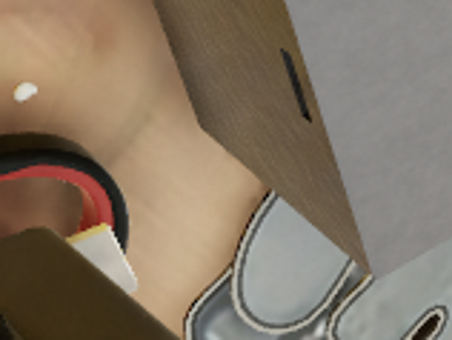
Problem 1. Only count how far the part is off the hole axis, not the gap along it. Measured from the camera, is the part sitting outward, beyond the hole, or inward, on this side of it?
Inward
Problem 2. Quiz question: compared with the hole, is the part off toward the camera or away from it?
Toward it
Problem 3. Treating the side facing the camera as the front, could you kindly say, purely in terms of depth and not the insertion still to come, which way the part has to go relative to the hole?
Toward the back
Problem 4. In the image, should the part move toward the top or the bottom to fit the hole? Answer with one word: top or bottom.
top
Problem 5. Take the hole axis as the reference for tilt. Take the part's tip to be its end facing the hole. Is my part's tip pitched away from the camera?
No.
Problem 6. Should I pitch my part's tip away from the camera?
Yes.
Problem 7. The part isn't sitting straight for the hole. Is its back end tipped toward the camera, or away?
Away
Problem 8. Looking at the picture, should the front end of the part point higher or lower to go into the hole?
higher
